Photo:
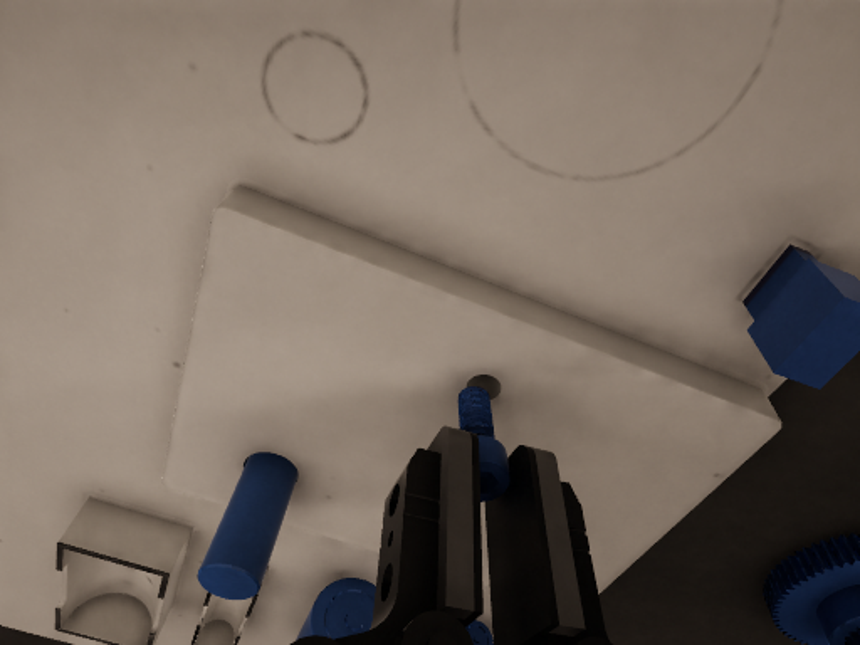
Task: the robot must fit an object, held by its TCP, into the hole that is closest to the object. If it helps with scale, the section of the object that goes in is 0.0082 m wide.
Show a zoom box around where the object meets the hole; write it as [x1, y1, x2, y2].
[400, 330, 570, 500]
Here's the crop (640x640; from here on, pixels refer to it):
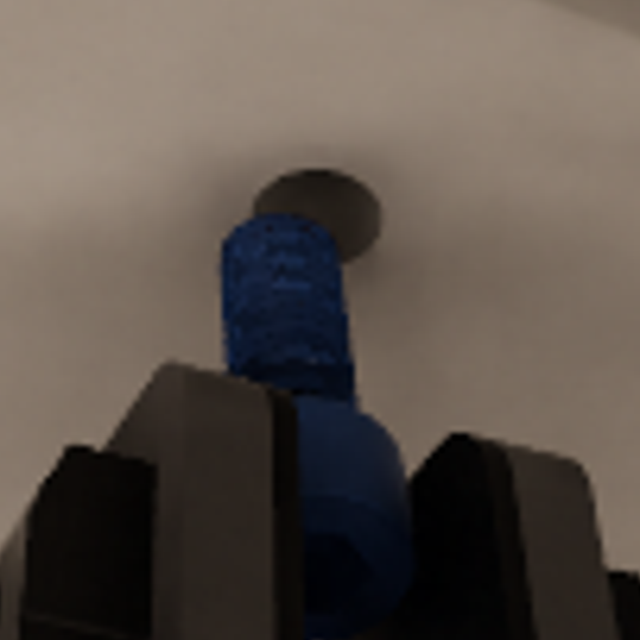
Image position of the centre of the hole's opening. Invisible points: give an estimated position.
(316, 220)
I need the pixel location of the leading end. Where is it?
(278, 253)
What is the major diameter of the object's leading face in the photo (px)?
120 px
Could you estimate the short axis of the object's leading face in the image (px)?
91 px
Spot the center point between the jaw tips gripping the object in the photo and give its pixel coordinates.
(310, 592)
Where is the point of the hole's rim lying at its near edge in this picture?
(318, 171)
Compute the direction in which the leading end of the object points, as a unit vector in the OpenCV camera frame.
[0.00, -0.53, 0.85]
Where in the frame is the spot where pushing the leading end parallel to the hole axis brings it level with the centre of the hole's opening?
(279, 223)
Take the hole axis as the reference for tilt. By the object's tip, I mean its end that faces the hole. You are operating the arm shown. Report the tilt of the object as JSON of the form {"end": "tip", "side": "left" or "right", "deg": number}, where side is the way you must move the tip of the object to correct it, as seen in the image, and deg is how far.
{"end": "tip", "side": "right", "deg": 5}
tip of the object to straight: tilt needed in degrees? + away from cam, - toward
-3°
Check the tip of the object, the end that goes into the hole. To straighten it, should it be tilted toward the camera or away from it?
Toward the camera
